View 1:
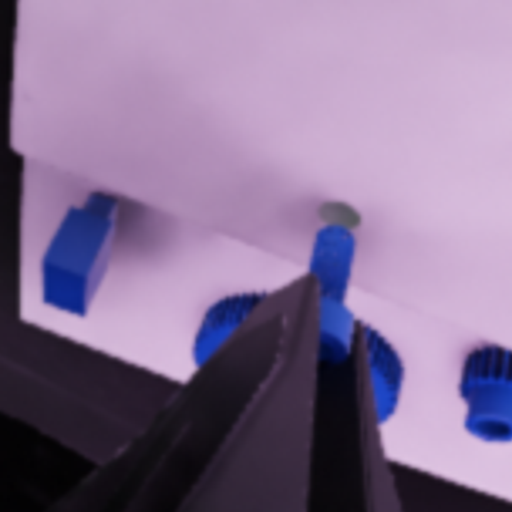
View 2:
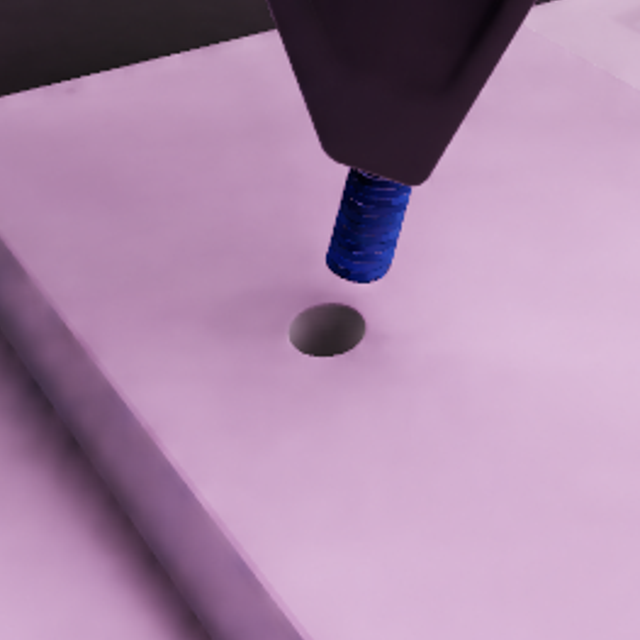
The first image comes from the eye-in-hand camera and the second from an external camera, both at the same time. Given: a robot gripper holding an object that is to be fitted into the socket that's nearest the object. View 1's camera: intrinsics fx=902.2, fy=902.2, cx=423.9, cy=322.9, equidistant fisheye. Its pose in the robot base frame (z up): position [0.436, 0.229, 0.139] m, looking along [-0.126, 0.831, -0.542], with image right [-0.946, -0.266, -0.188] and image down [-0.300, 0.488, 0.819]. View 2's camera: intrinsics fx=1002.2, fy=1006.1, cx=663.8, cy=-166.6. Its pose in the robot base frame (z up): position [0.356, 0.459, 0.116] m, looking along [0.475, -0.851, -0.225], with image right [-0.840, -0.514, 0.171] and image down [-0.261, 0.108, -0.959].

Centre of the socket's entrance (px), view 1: (338, 216)
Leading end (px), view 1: (335, 239)
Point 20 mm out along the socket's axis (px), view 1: (314, 292)
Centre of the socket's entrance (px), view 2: (327, 327)
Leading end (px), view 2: (357, 264)
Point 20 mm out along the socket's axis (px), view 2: (343, 187)
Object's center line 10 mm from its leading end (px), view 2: (377, 194)
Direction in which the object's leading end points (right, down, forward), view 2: [-0.30, 0.94, 0.18]
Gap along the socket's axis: 8 mm
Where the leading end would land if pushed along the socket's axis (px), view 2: (351, 318)
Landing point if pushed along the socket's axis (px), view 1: (345, 209)
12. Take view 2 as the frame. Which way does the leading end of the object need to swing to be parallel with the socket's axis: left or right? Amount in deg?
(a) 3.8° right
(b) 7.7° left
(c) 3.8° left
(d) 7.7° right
d
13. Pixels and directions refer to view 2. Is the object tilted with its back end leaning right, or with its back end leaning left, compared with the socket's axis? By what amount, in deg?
7.7° right
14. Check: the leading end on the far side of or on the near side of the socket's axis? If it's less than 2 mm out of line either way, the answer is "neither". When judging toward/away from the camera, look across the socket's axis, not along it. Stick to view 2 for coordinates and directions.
neither
